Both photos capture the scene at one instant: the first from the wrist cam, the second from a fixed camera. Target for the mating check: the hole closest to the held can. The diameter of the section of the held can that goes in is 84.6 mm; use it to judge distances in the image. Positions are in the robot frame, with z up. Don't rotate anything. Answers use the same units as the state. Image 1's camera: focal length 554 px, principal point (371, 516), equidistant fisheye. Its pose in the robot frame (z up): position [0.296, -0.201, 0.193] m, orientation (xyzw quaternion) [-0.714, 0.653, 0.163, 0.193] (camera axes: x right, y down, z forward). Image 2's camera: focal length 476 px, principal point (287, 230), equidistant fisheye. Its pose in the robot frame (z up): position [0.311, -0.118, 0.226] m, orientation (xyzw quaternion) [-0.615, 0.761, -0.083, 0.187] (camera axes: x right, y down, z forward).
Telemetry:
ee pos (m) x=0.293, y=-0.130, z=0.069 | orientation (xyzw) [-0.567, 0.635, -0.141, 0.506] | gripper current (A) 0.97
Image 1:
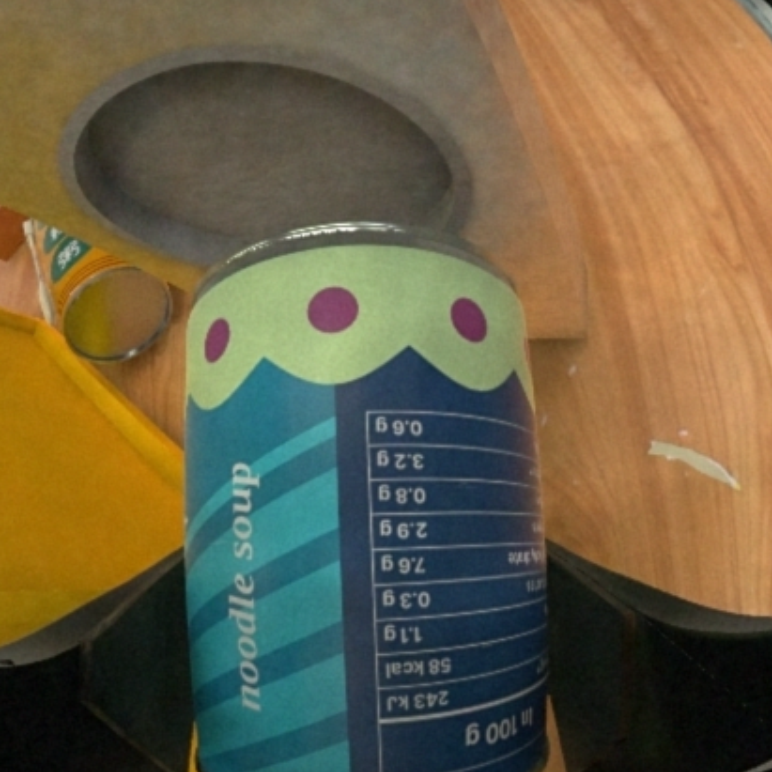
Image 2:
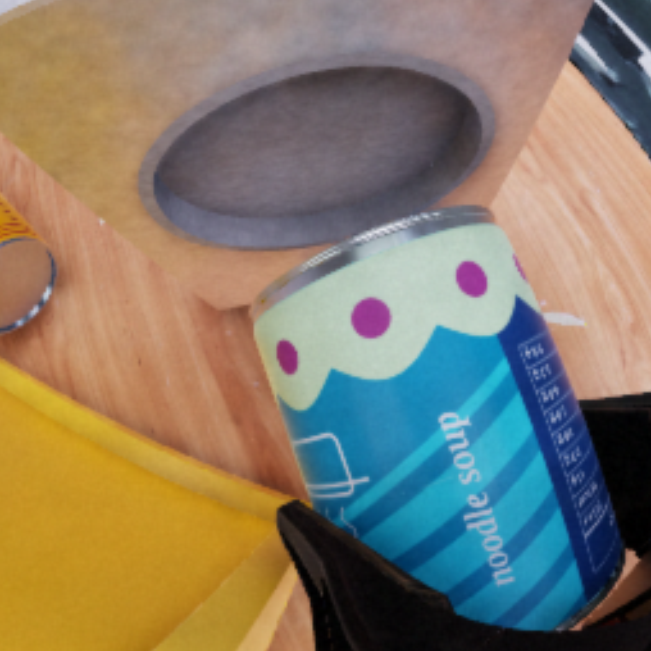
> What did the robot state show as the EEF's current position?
x=0.293, y=-0.130, z=0.069
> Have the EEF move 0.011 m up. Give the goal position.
x=0.293, y=-0.130, z=0.080
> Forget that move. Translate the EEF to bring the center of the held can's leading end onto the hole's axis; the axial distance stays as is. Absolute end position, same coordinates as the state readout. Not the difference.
x=0.293, y=-0.121, z=0.102
